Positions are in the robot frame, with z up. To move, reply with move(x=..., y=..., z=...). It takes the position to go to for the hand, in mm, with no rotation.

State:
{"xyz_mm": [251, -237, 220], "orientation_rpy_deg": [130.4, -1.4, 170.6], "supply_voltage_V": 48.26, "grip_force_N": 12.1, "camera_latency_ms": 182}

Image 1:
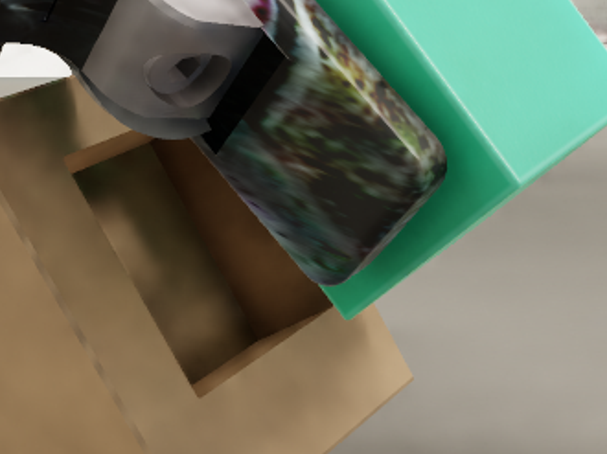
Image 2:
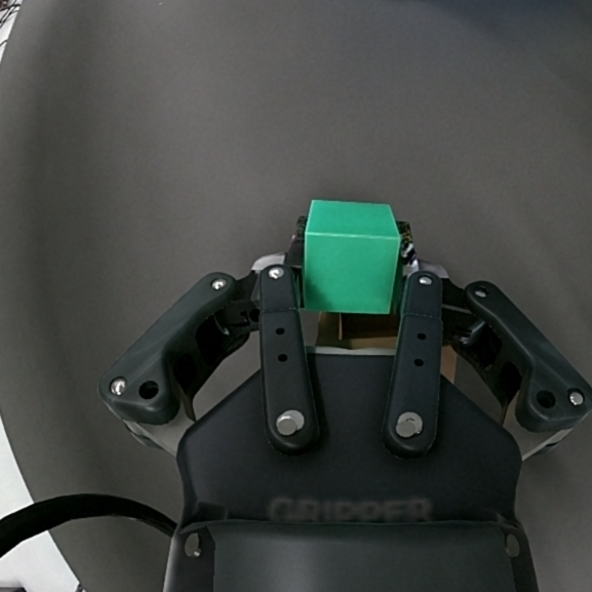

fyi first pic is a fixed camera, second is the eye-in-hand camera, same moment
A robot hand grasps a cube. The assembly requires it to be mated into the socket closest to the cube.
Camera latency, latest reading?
182 ms
